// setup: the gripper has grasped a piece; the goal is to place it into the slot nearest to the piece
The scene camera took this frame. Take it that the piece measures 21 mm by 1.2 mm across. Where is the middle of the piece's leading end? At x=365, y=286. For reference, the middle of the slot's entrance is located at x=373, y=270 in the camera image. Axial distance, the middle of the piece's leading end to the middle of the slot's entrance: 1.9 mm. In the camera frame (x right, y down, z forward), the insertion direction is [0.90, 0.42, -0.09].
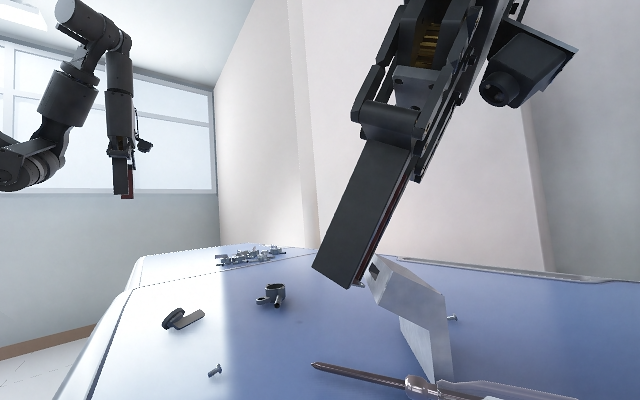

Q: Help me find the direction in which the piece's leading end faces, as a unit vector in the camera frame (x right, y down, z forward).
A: [0.91, 0.41, -0.06]
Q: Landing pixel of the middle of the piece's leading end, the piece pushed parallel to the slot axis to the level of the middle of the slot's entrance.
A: x=368, y=288
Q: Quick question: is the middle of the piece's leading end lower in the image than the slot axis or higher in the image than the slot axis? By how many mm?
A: Lower, 10.3 mm
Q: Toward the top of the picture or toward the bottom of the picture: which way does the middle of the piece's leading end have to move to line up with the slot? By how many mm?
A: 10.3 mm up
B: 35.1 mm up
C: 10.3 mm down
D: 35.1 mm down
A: A
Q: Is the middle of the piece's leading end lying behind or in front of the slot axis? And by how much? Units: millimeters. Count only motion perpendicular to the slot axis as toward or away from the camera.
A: Can't tell exactly from this view: probably between 8.0 mm in front and 3.0 mm behind. I'd look again from closer, or from another side.
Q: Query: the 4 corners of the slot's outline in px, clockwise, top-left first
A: x=372, y=261, x=379, y=271, x=375, y=281, x=368, y=270
